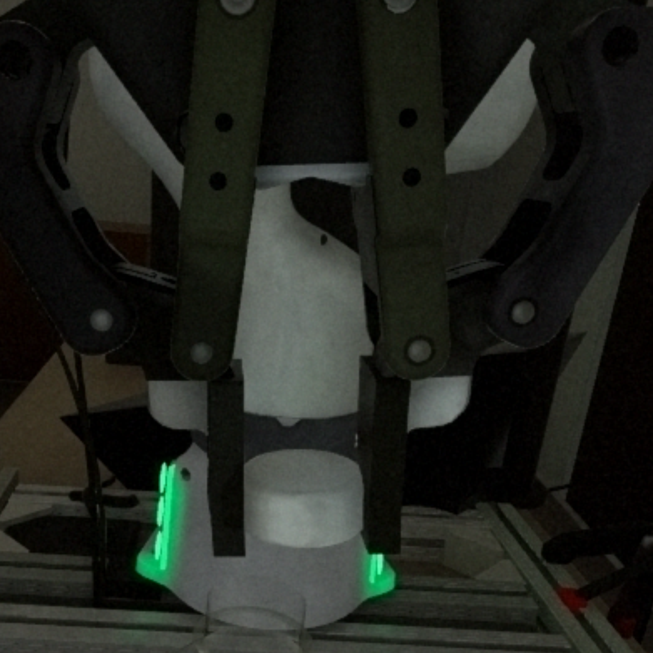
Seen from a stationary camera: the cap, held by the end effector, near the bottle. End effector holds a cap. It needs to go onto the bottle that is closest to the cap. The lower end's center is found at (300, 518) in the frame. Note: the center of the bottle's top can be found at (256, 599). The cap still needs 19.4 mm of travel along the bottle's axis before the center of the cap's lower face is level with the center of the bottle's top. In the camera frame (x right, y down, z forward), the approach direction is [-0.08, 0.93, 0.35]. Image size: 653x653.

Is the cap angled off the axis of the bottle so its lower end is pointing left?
No
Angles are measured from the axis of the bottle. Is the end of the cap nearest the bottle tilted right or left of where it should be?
right
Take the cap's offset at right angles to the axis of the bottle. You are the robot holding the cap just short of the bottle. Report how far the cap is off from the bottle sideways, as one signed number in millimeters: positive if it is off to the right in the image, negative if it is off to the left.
+8 mm
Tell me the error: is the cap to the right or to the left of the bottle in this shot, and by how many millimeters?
To the right, 8 millimeters
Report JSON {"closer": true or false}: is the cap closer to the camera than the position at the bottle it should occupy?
{"closer": false}
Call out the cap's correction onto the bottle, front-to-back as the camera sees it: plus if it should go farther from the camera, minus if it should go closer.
-4 mm
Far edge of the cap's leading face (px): (302, 492)
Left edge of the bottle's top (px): (207, 593)
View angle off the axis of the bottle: 59.4 degrees
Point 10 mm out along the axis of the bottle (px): (261, 560)
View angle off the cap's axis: 63.8 degrees
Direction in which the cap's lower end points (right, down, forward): [0.02, 0.93, 0.37]
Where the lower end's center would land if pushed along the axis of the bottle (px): (291, 594)
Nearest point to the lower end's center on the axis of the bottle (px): (265, 522)
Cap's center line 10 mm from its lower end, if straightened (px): (306, 476)
